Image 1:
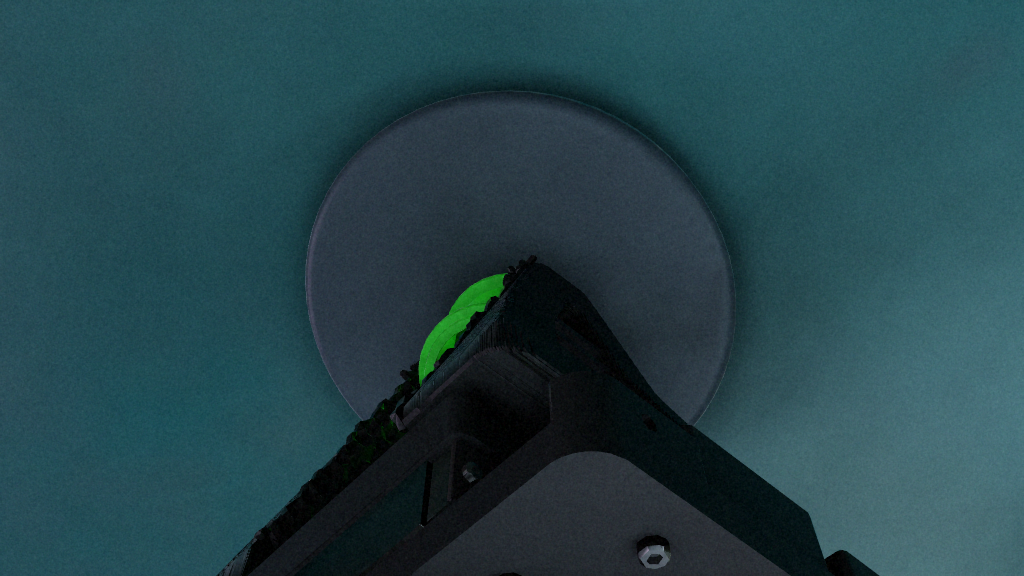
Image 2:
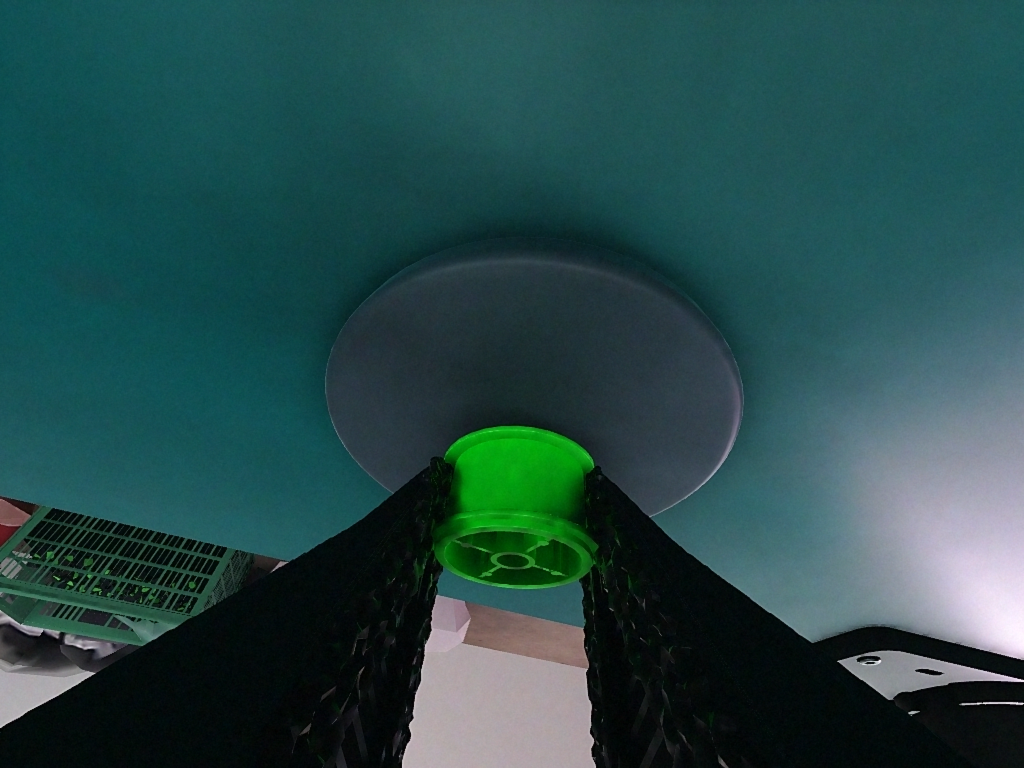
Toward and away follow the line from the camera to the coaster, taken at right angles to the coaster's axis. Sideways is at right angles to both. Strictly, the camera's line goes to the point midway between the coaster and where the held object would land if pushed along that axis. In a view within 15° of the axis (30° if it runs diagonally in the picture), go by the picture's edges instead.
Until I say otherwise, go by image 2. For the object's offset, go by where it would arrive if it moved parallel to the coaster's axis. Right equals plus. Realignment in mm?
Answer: 1.3 mm

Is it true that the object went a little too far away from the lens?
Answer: No

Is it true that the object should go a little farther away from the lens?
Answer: Yes

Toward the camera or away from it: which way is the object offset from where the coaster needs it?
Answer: Toward

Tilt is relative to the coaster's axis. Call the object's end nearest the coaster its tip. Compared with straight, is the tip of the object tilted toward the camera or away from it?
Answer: The tip is tilted 3° toward the camera.
